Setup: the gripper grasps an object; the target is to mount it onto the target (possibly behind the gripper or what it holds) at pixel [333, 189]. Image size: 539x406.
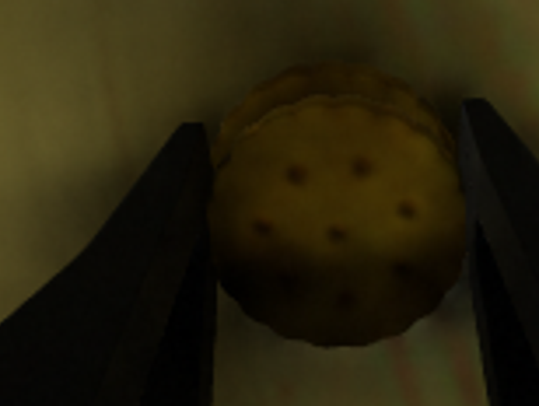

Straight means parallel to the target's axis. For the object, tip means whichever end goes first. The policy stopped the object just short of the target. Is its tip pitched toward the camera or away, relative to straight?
Its tip is pitched away from the camera.
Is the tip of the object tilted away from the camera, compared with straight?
Yes
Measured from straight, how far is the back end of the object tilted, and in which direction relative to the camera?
4°, toward the camera
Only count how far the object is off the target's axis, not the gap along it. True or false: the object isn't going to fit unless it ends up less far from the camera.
True
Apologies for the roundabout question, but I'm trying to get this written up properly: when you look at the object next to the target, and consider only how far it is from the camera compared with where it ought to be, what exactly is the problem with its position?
It's too far from the camera
